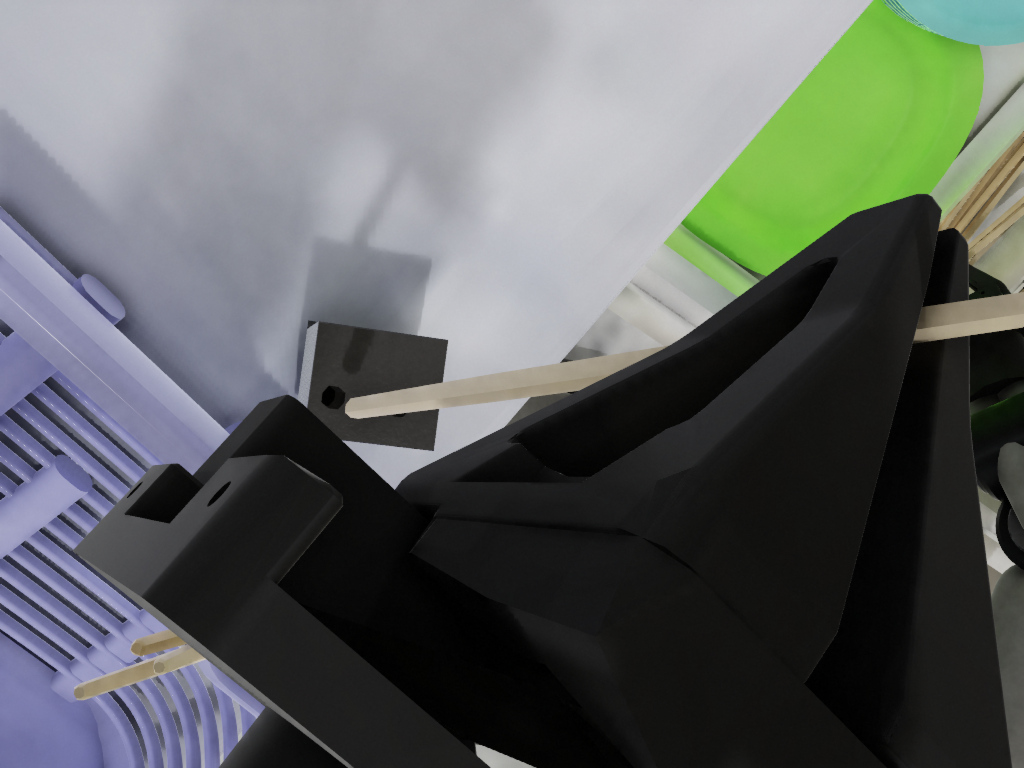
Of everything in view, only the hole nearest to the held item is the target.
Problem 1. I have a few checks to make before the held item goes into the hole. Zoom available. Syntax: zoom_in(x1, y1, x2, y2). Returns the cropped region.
zoom_in(310, 350, 410, 450)
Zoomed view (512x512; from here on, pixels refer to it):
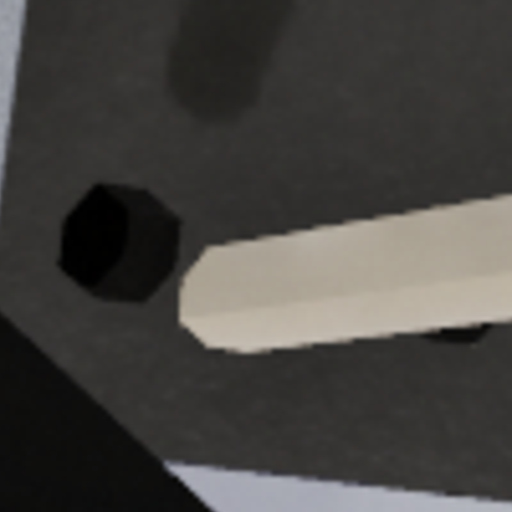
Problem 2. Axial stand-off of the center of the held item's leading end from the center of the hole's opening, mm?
Hard to tell from nearly end-on: roughly 0 to 32 mm. A side view would help.
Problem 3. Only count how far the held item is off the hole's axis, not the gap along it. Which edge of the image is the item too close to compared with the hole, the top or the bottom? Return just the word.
bottom
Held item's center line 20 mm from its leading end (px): (344, 282)
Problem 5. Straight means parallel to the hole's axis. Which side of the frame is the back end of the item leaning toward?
Right
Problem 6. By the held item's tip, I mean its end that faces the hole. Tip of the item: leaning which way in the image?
Left
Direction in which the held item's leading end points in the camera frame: [-0.47, 0.07, 0.88]
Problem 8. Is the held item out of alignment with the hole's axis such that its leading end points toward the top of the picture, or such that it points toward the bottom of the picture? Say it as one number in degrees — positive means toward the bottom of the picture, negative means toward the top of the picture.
4.5
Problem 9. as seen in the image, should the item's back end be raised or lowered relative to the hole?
it should be lowered.
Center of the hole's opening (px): (120, 243)
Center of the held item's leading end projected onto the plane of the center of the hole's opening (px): (188, 289)
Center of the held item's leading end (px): (222, 300)
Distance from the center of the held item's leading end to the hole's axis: 5.0 mm
